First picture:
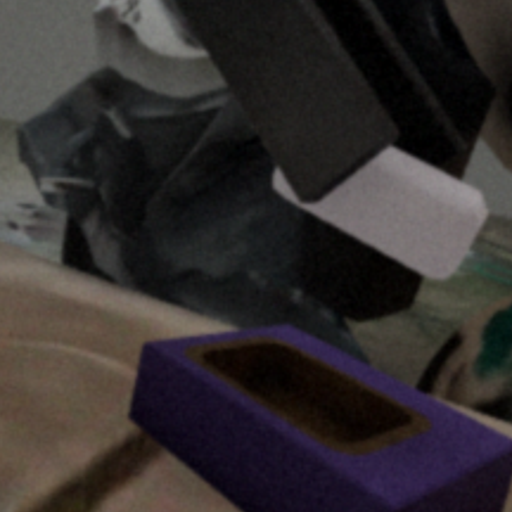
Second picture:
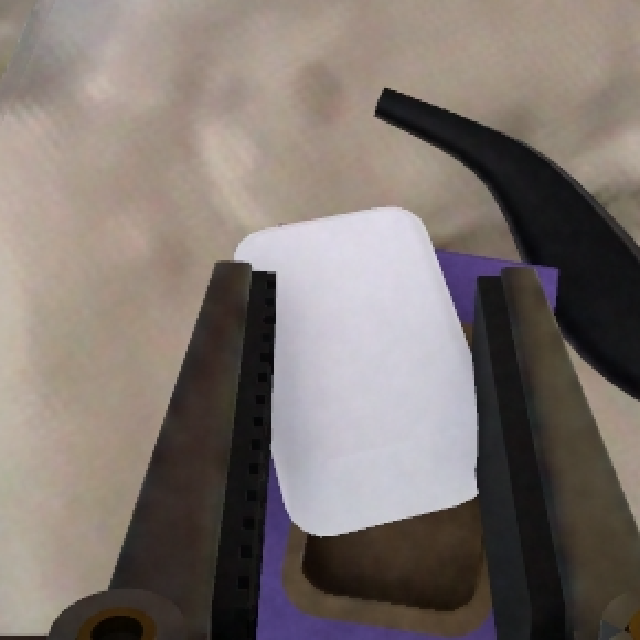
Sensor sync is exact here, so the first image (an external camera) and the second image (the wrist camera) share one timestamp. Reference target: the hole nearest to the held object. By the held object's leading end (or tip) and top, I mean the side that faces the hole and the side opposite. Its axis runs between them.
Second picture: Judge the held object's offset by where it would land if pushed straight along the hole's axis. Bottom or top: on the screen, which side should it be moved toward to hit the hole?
bottom
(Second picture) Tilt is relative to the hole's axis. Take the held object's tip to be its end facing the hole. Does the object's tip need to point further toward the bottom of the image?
No
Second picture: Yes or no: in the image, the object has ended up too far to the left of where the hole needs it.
Yes
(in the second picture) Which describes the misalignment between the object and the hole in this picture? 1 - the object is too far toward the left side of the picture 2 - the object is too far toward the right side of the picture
1
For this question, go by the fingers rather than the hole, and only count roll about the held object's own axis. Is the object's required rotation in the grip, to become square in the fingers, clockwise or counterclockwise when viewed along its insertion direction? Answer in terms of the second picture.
Clockwise
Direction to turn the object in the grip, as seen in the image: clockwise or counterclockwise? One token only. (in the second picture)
clockwise
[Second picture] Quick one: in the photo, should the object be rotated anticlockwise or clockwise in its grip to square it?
It should be rotated clockwise in its grip.
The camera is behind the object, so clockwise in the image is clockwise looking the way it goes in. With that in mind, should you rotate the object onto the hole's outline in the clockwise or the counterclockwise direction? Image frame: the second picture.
Rotate it in the clockwise direction.
